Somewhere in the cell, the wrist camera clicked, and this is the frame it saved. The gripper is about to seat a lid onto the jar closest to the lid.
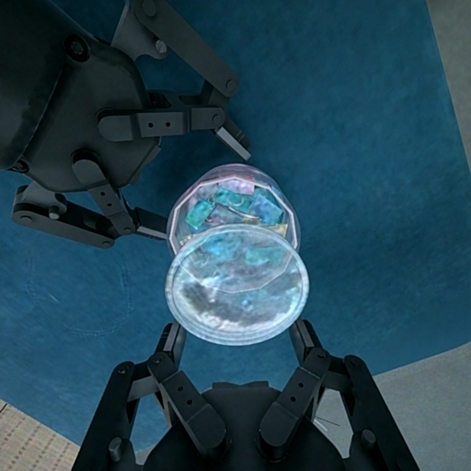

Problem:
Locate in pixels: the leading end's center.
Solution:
(237, 284)
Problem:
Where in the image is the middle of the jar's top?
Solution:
(233, 241)
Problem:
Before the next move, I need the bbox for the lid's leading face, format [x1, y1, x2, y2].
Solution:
[169, 222, 304, 333]
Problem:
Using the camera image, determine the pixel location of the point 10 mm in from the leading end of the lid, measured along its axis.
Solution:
(237, 293)
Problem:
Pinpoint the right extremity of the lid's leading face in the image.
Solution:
(302, 287)
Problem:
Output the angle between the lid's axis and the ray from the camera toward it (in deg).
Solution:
37°
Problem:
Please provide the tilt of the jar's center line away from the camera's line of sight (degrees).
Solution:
26°
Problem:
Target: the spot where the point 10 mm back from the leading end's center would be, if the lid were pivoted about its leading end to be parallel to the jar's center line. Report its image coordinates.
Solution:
(236, 293)
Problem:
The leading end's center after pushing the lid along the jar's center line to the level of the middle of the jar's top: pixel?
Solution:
(237, 278)
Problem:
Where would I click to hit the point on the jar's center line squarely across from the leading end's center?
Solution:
(232, 246)
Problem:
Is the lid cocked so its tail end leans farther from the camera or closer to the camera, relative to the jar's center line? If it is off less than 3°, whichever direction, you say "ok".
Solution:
ok
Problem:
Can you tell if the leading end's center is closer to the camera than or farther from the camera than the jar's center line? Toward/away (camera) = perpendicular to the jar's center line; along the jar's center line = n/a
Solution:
farther
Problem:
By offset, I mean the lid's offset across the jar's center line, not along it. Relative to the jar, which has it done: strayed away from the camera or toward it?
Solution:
away
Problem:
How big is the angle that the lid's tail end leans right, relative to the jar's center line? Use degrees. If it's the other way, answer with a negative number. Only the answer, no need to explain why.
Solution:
+4
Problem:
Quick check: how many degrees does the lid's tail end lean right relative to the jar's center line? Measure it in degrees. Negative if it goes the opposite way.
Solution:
+4
